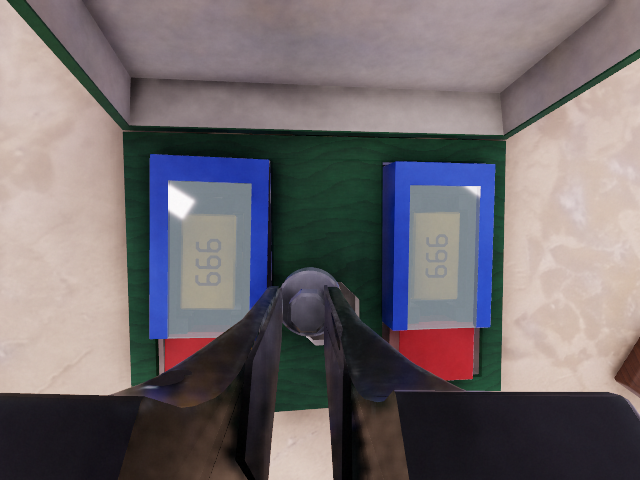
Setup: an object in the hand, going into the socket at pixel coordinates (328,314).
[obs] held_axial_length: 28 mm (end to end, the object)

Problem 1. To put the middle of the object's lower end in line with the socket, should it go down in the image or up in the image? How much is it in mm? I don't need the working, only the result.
Down, 10 mm

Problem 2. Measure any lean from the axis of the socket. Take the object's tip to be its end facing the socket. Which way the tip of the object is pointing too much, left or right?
It points too much to the right.

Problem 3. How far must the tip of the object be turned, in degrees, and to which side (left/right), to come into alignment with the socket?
8.3 degrees, left
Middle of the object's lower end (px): (310, 297)
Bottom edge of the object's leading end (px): (310, 328)
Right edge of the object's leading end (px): (341, 297)
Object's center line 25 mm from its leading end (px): (308, 311)
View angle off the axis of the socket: 16.8 deg
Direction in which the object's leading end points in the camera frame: [0.00, -0.05, 1.00]
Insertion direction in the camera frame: [-0.14, -0.06, 0.99]
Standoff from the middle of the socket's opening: 13 mm
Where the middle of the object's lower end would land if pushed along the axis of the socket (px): (307, 292)
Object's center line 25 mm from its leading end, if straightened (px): (318, 311)
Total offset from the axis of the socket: 14 mm
